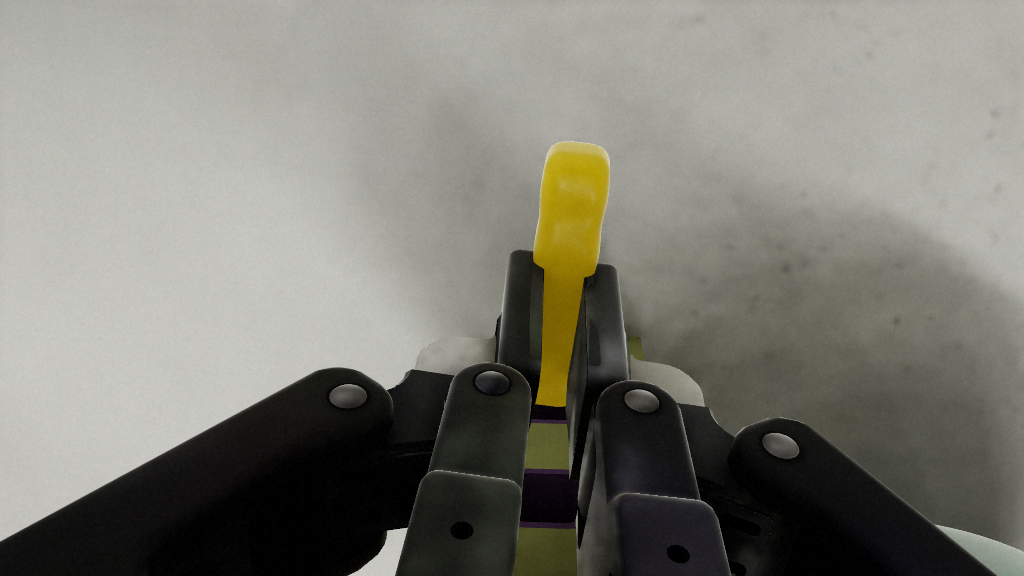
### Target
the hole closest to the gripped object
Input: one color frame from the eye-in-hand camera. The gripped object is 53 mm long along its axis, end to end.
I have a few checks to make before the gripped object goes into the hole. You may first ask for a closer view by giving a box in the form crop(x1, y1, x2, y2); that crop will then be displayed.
crop(240, 56, 760, 576)
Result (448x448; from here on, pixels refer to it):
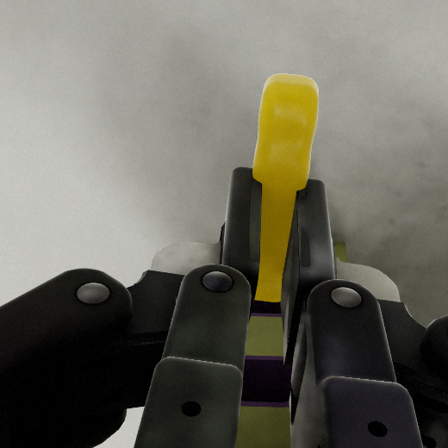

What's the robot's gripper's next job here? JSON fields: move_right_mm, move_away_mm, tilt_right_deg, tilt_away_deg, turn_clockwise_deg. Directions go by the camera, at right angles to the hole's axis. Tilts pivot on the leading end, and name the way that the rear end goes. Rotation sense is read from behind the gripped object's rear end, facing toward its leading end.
{"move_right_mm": -0.2, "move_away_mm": -3.4, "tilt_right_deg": -6, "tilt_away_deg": 9, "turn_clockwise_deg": 0}
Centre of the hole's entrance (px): (263, 379)
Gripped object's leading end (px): (264, 291)
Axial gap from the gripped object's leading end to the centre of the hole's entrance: 0.022 m
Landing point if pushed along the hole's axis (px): (264, 371)
